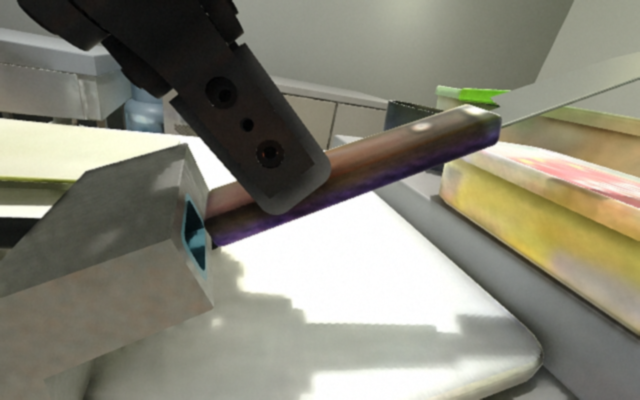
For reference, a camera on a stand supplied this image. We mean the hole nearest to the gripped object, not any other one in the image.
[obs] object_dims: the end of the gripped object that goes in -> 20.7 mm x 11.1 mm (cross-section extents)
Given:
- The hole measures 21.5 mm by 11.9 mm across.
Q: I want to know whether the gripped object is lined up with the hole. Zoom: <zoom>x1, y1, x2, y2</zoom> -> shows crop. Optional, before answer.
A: <zoom>130, 90, 440, 400</zoom>
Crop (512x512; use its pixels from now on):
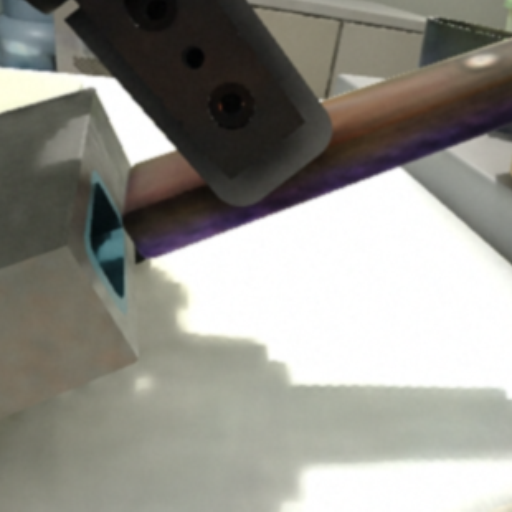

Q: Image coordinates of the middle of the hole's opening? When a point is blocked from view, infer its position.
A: [109, 236]

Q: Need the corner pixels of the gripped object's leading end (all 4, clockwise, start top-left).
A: [123, 165], [146, 203], [142, 265], [114, 223]

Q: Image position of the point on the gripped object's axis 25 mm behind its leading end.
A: [256, 168]

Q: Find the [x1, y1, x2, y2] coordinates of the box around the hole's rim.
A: [88, 176, 124, 306]

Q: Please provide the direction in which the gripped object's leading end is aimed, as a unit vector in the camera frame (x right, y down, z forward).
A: [-0.94, 0.34, -0.09]

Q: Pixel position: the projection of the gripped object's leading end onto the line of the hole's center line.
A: [123, 231]

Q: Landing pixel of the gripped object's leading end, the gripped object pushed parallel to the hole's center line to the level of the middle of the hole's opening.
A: [120, 216]

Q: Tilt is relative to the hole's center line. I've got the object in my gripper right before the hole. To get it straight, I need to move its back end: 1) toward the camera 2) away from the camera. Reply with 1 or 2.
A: 2

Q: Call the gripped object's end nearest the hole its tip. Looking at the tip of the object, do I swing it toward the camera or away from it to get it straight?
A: Toward

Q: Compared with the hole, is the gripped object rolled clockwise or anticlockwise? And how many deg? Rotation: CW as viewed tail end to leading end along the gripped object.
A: 2° anticlockwise

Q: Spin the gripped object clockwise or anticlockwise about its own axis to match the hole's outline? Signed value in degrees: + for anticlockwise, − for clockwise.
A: -2

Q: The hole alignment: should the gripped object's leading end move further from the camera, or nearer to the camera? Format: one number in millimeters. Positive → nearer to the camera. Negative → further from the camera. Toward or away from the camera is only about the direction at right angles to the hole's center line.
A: 13.0

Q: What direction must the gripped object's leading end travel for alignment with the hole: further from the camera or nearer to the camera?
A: Nearer

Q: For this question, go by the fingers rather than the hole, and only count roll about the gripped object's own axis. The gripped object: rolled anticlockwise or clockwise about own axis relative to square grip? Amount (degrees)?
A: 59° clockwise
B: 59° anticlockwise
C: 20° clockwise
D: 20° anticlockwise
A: D
